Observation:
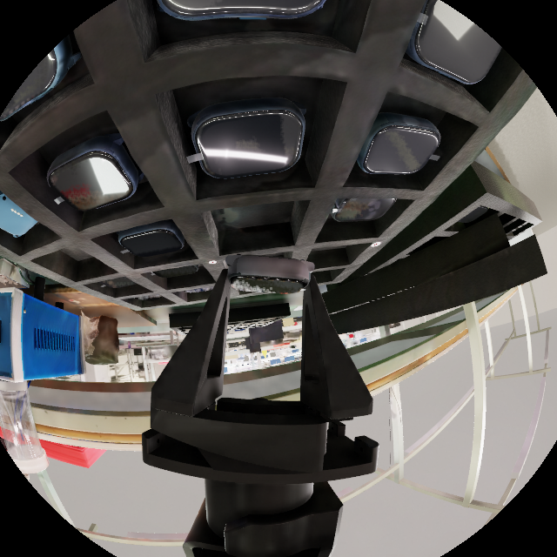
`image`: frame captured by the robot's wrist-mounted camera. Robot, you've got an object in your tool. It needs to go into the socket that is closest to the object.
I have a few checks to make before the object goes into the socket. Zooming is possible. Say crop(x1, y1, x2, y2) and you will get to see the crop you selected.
crop(180, 120, 400, 340)
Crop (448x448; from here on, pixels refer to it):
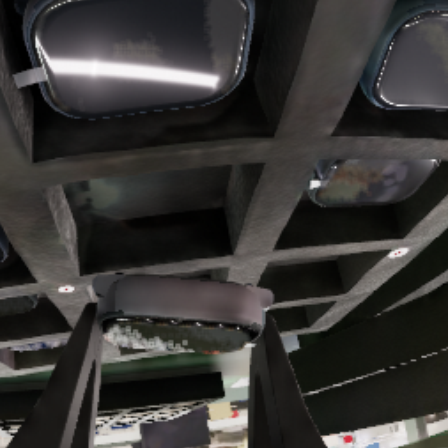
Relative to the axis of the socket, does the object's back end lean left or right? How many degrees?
12° left
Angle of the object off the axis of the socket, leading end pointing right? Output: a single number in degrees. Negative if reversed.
+12
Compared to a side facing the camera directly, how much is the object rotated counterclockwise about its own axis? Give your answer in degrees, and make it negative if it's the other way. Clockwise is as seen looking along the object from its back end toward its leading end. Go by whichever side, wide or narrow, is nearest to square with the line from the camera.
-5
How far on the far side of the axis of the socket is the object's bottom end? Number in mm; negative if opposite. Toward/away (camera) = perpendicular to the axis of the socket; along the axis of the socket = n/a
+0.1
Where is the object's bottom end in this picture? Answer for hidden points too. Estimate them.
(180, 292)
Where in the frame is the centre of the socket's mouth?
(155, 226)
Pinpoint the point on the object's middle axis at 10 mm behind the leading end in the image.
(178, 325)
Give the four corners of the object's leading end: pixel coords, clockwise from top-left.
(111, 265), (259, 279), (233, 312), (115, 303)
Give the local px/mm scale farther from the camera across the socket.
1.5
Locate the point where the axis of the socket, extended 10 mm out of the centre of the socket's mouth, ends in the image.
(159, 255)
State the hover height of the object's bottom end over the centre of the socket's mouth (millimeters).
22.4
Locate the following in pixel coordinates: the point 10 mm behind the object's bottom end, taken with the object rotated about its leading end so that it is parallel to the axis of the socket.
(185, 324)
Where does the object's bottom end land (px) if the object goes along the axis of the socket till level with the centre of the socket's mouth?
(169, 224)
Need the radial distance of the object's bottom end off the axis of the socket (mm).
4.4
